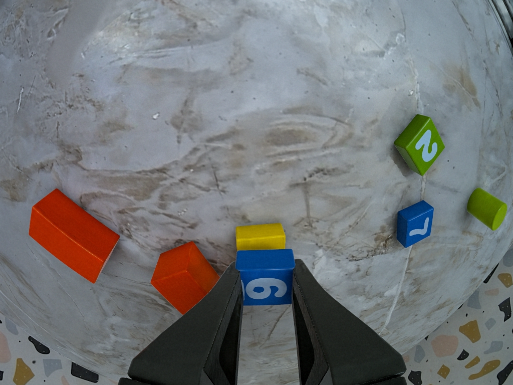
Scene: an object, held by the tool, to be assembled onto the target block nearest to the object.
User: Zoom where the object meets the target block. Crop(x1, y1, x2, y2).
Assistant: crop(200, 200, 310, 310)
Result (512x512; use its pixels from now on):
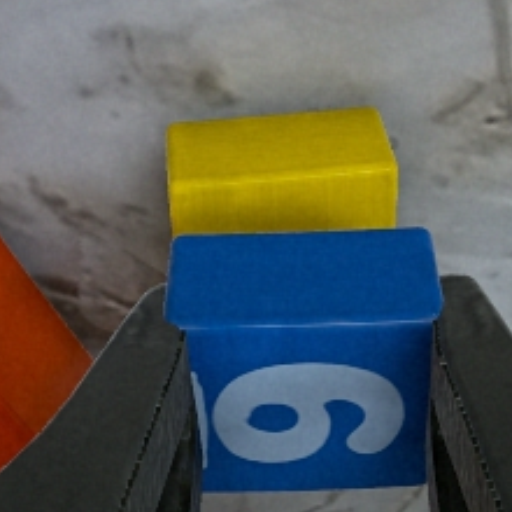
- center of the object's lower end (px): [303, 319]
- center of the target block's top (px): [287, 265]
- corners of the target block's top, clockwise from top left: [167, 187], [400, 166], [393, 331], [185, 352]
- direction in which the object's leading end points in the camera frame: [0.01, -0.44, 0.90]
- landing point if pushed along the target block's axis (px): [286, 230]
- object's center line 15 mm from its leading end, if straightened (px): [321, 415]

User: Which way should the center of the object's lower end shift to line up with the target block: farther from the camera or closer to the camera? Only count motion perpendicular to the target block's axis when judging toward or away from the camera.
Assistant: farther

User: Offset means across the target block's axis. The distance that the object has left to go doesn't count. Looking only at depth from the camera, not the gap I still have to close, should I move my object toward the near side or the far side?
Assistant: Toward the far side.

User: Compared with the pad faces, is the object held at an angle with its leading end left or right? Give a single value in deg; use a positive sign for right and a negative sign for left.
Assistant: -1.0

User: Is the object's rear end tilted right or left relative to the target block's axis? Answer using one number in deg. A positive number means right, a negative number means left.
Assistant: -6.1

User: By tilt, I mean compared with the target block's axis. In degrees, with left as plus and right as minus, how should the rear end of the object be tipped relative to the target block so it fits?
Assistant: -6.1°
